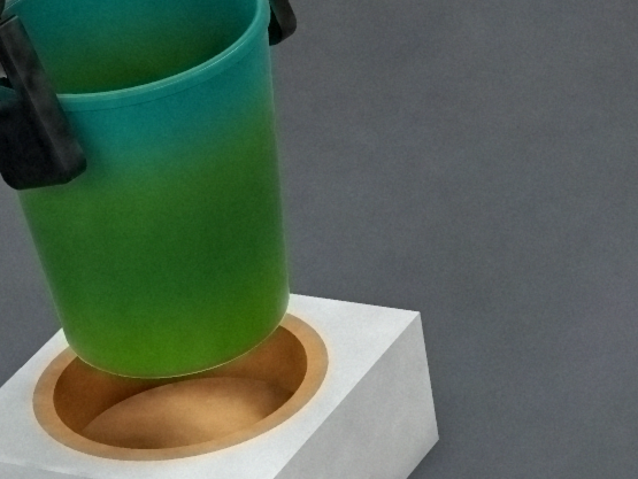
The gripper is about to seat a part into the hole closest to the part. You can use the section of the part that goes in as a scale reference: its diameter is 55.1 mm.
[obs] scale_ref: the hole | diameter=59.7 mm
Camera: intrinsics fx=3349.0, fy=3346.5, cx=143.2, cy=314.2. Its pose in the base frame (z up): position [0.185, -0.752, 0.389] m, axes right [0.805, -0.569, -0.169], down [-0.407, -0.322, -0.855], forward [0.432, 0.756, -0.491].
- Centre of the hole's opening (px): x=179, y=378
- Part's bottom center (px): x=178, y=320
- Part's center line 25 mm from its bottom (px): x=159, y=227
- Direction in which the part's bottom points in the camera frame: [0.18, 0.84, 0.51]
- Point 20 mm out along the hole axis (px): x=165, y=304
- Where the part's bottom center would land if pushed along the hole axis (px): x=189, y=378
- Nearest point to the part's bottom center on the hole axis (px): x=168, y=319

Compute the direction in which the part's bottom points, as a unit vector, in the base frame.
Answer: [0.02, 0.01, -1.00]

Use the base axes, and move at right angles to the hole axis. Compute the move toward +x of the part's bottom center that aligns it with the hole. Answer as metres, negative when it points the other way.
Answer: -0.0014

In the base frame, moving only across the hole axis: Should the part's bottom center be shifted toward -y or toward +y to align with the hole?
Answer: +y

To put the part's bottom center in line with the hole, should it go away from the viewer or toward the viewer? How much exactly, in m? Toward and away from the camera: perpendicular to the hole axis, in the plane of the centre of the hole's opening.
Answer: 0.0010 m away

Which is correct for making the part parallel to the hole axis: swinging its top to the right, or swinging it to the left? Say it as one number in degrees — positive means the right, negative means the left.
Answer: 1

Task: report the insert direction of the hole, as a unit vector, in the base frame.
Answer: [0.00, 0.00, -1.00]

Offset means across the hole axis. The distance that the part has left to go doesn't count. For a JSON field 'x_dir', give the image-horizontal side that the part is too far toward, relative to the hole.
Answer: right

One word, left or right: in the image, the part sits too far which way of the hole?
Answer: right

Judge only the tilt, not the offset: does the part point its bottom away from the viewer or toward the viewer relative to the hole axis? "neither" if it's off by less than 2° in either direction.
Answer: neither
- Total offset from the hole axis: 0.0024 m
